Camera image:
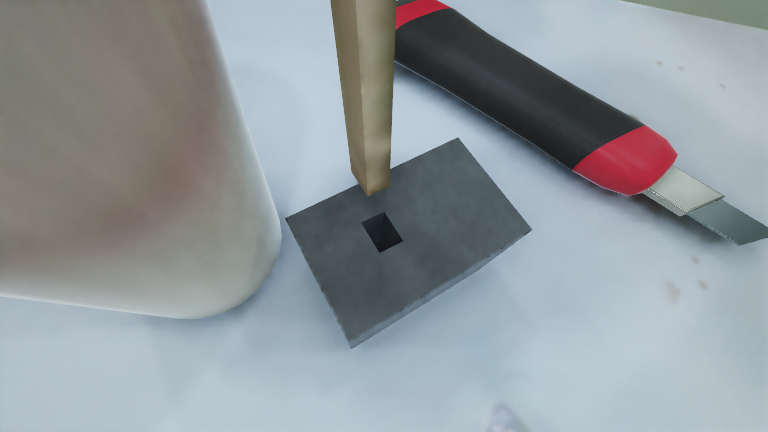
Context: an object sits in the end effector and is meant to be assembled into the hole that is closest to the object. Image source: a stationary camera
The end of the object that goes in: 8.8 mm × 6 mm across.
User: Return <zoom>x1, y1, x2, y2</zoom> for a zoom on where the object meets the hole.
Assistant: <zoom>290, 50, 540, 300</zoom>
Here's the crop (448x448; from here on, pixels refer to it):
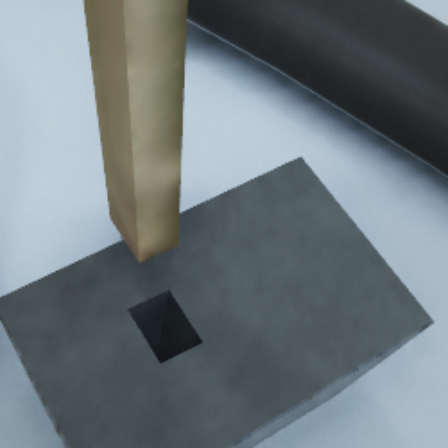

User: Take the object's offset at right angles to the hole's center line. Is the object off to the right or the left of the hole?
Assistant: It's off to the left.

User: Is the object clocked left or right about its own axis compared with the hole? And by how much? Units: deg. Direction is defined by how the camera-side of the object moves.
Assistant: left, 1°

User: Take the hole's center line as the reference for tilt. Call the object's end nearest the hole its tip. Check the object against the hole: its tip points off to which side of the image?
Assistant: Right

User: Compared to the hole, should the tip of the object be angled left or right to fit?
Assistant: Left.

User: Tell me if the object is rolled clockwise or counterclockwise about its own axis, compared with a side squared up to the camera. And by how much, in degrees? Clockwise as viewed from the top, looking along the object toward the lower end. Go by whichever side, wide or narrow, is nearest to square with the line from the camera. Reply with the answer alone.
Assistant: counterclockwise, 27°

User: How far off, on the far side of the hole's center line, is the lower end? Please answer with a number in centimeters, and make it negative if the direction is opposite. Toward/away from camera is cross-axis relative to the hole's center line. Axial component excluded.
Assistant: 0.98

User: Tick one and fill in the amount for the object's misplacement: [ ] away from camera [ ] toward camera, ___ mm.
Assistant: Away from camera, 9.8 mm

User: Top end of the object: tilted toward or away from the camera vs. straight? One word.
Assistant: away
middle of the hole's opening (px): [164, 325]
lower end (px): [143, 232]
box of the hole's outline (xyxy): [127, 288, 202, 365]
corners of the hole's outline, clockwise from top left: [127, 309], [168, 288], [202, 342], [161, 365]
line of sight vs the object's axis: 38°
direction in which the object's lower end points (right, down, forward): [-0.01, 0.52, 0.86]
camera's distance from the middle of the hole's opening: 8.5 cm
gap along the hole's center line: 0.89 cm
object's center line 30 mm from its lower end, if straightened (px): [157, 65]
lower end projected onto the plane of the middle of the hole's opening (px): [141, 262]
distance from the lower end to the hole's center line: 1.09 cm
